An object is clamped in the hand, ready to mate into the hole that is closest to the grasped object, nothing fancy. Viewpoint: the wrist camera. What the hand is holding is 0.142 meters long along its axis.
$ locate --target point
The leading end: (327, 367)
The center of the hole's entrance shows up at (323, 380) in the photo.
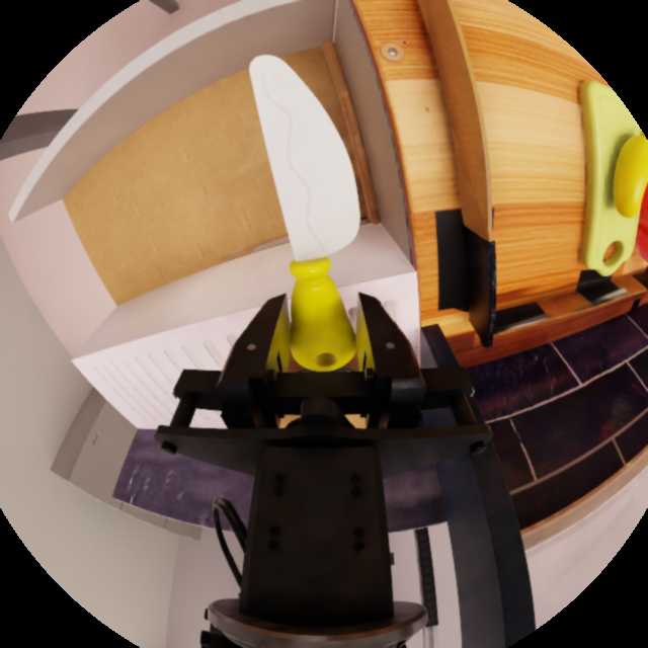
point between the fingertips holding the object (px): (322, 316)
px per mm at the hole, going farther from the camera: 1.5
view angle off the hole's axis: 40°
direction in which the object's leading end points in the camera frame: [0.11, 0.81, 0.58]
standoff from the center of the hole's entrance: 3 mm
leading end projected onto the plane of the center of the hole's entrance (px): (327, 370)
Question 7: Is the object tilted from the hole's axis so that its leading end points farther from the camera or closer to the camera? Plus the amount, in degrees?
closer, 2°
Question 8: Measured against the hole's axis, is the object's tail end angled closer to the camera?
no
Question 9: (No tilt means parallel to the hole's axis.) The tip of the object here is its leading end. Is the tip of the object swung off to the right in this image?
Yes.
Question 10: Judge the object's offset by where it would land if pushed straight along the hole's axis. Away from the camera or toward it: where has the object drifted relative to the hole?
Away from it
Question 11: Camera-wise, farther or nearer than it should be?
Farther
